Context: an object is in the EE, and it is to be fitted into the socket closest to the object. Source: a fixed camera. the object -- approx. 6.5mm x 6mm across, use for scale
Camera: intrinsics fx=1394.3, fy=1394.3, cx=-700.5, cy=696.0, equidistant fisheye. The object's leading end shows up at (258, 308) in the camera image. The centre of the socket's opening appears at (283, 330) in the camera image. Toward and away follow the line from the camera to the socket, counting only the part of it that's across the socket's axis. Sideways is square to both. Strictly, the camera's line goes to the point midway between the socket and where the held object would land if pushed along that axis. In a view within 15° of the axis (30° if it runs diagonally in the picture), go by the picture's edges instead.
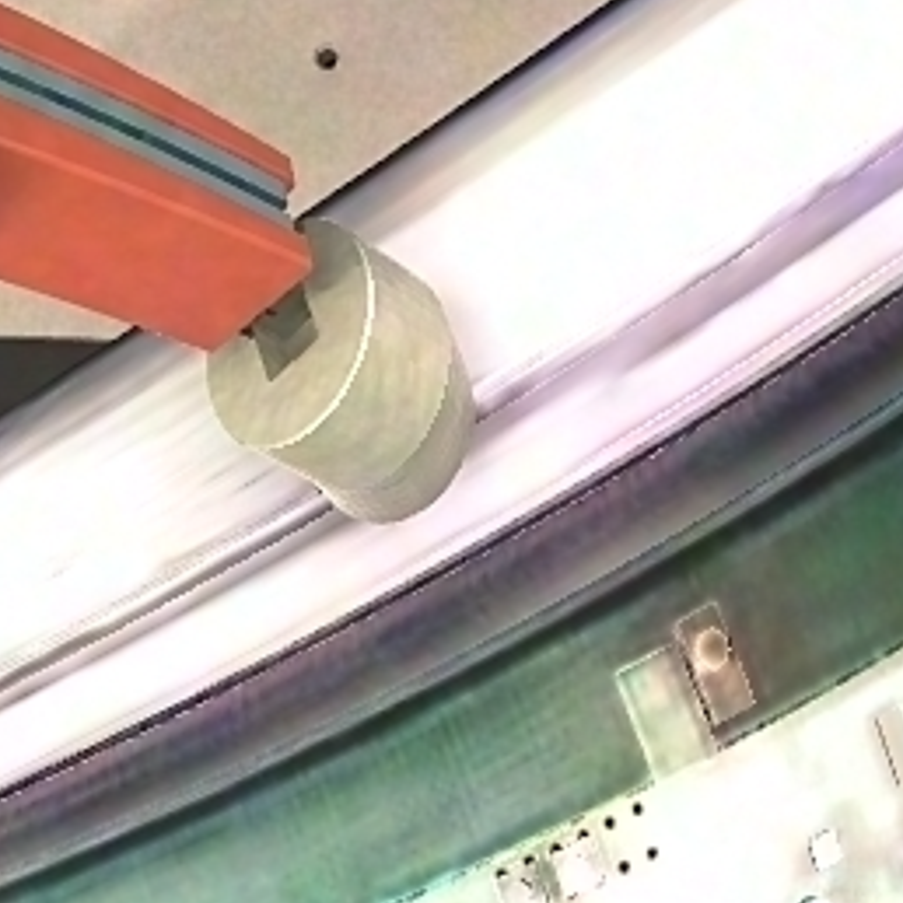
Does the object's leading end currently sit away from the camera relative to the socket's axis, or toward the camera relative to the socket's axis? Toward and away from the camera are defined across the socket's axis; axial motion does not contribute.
away

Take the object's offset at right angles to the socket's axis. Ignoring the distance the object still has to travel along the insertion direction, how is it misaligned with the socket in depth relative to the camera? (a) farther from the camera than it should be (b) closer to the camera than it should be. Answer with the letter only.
a

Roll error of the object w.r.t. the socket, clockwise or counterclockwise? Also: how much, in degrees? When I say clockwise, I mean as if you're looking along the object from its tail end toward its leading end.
1° clockwise

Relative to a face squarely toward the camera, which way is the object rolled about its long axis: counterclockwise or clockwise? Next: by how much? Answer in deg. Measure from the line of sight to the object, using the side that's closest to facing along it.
32° clockwise

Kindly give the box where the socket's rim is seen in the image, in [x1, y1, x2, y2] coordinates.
[250, 276, 319, 383]

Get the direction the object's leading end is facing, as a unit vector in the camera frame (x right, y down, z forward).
[0.97, 0.25, 0.06]

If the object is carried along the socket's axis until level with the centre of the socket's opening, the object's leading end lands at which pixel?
(264, 311)
